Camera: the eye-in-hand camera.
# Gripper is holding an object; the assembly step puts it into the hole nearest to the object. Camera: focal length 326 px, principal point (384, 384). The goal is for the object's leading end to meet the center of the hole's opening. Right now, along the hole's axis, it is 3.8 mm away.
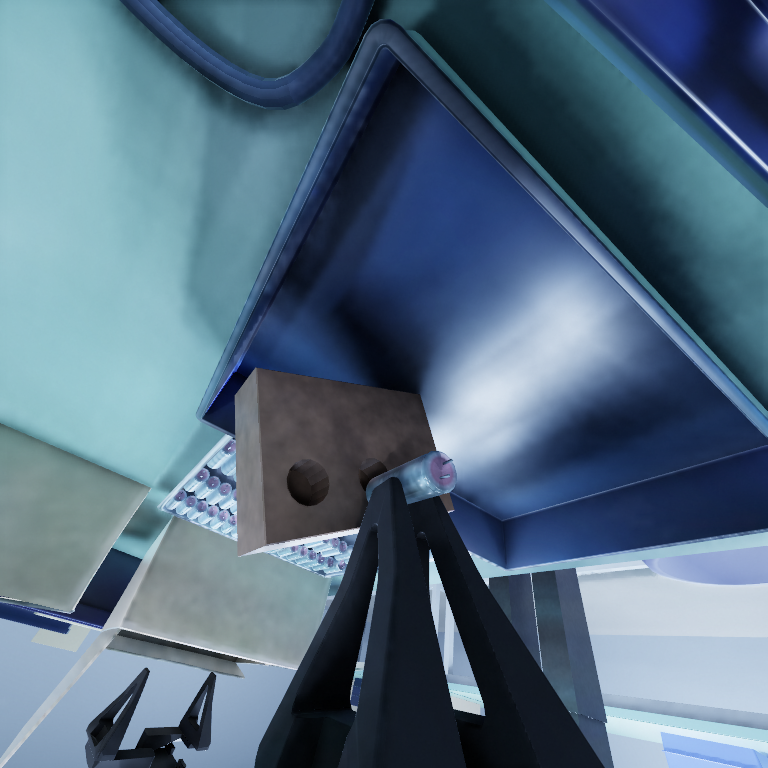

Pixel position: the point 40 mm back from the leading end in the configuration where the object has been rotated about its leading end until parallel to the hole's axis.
(453, 463)
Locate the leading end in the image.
(379, 493)
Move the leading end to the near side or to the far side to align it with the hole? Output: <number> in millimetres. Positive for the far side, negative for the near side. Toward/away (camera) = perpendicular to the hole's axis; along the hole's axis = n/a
+4.4
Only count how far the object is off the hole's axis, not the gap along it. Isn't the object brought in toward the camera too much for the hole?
Yes
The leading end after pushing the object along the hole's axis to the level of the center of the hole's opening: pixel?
(373, 496)
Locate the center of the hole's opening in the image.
(375, 477)
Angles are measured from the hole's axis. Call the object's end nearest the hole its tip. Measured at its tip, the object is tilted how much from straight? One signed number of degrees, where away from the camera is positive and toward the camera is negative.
+10°
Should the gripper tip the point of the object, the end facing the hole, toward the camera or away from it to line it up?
Toward the camera
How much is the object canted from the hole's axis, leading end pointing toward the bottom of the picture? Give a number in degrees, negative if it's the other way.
-1
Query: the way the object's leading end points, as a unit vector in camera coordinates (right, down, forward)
[-0.50, 0.43, 0.75]
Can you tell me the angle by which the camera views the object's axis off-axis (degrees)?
31 degrees
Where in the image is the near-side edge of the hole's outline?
(360, 483)
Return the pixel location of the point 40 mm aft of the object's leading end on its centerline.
(440, 471)
